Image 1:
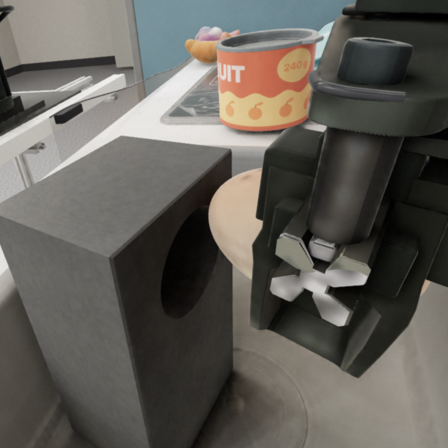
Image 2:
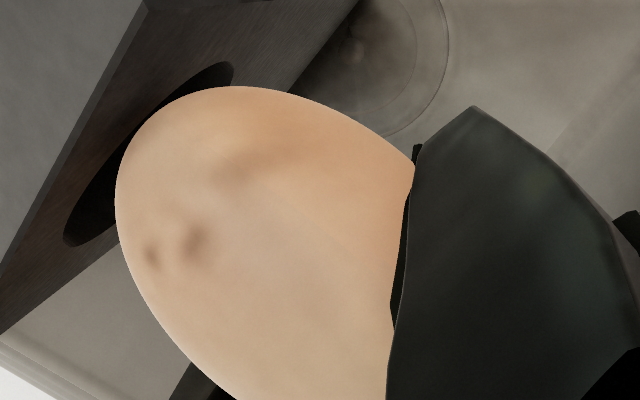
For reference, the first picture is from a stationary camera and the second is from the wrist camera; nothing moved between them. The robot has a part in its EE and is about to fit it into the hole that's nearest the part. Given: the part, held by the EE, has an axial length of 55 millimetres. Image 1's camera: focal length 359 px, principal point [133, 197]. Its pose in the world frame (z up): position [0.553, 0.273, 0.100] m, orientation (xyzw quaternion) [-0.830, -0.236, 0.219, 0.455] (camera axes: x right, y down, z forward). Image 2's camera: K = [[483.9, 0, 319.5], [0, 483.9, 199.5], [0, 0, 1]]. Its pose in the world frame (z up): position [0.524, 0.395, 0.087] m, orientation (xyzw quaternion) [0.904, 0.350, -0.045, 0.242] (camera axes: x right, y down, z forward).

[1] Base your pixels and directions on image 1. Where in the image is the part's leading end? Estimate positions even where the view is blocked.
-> [214, 200]
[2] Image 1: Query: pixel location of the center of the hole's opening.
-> [194, 261]
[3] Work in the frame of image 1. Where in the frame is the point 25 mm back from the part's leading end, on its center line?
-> [295, 230]
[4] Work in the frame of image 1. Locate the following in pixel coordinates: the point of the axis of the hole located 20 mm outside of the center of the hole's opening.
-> [257, 283]
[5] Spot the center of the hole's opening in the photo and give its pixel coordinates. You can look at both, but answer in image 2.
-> [154, 156]
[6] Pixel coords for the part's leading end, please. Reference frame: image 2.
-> [144, 124]
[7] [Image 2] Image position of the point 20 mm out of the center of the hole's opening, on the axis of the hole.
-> [253, 239]
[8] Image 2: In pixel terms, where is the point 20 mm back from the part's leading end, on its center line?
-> [273, 234]
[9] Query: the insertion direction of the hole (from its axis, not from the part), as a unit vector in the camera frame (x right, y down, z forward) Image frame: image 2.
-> [-0.75, -0.65, -0.09]
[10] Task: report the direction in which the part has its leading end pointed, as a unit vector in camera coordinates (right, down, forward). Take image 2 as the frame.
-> [-0.72, -0.65, -0.23]
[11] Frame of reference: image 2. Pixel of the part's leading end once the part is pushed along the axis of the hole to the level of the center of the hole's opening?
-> [137, 118]
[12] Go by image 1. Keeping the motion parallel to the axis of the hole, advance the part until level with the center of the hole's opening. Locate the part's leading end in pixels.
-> [211, 200]
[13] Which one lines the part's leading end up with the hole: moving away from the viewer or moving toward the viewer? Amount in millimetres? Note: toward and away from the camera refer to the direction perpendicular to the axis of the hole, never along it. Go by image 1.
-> 1 mm toward
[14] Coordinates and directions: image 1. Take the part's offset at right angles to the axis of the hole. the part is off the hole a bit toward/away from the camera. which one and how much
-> away, 1 mm
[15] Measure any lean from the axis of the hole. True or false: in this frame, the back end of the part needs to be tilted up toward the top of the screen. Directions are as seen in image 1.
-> True
